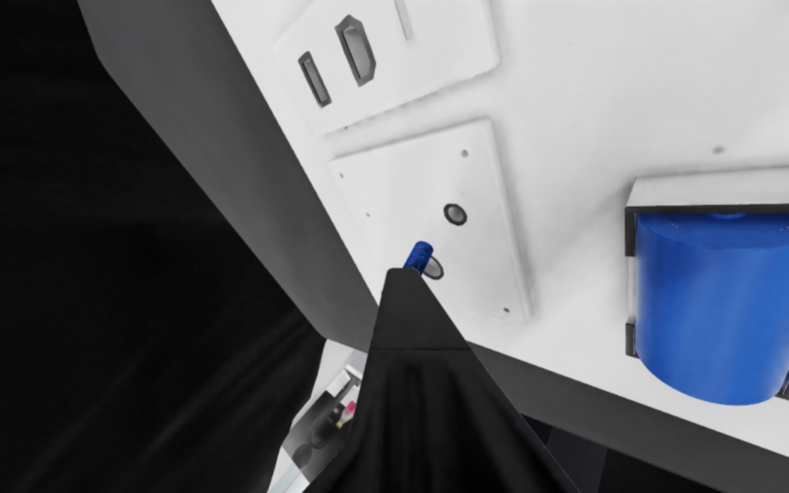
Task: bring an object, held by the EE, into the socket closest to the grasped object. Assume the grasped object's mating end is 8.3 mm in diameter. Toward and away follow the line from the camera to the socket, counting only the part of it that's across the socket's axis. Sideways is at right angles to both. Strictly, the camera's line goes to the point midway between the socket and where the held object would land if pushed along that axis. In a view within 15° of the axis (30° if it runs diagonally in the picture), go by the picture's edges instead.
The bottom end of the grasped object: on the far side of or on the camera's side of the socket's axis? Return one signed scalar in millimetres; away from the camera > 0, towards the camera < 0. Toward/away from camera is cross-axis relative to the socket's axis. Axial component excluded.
-2.7

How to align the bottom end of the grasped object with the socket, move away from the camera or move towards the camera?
Away

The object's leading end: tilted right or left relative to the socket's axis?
Left

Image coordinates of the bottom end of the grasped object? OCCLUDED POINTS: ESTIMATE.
(424, 247)

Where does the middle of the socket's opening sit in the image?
(454, 214)

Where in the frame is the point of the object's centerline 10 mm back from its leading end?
(415, 264)

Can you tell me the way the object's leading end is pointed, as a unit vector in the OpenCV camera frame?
[0.44, -0.70, 0.57]

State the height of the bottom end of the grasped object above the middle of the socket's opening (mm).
29.2 mm

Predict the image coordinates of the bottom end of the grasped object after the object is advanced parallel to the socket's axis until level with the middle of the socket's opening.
(458, 212)

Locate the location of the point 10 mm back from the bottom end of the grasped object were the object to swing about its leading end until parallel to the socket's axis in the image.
(410, 261)

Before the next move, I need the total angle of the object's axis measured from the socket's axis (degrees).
13°
